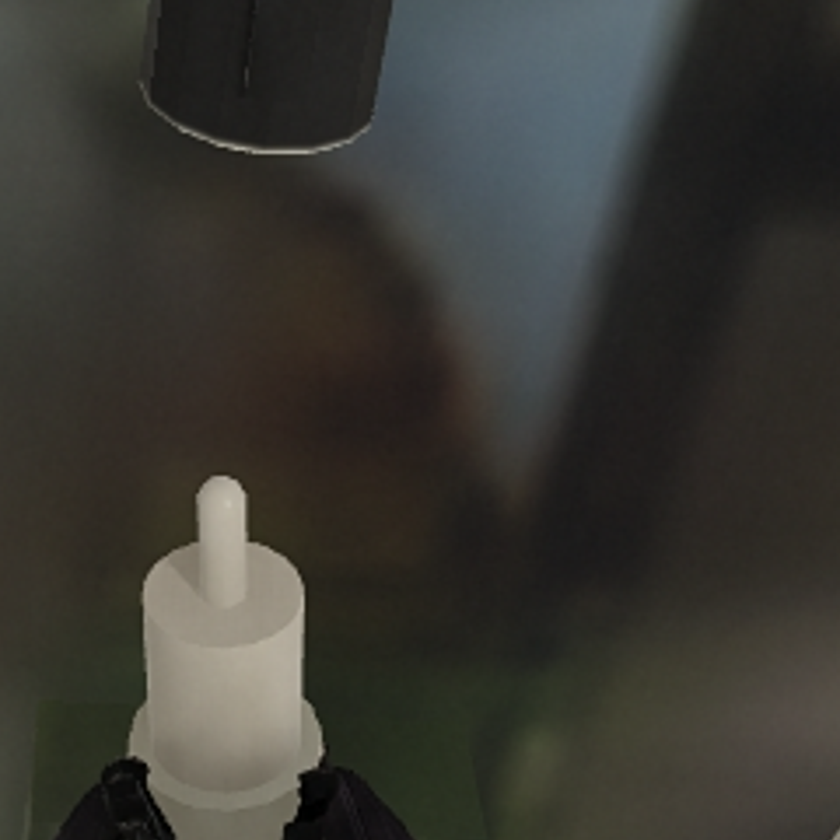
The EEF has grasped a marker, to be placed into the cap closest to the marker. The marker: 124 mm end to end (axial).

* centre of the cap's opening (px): x=257, y=100
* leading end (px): x=221, y=481
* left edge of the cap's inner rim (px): x=157, y=85
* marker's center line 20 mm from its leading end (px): x=226, y=788
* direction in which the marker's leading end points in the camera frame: [-0.01, -0.80, -0.60]
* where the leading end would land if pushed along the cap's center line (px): x=263, y=211
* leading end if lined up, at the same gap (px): x=219, y=357
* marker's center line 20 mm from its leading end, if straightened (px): x=173, y=786

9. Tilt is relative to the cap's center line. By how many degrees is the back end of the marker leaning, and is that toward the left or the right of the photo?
8°, toward the right.

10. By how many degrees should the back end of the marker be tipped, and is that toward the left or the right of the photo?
8°, toward the left.

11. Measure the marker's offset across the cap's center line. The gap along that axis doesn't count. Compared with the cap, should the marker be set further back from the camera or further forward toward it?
Further back

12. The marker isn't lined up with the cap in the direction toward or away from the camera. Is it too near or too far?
Too near

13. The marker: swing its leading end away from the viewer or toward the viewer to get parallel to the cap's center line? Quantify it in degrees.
away, 1 deg

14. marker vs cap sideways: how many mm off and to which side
0.9 mm, right

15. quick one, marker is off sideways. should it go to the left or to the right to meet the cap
to the left
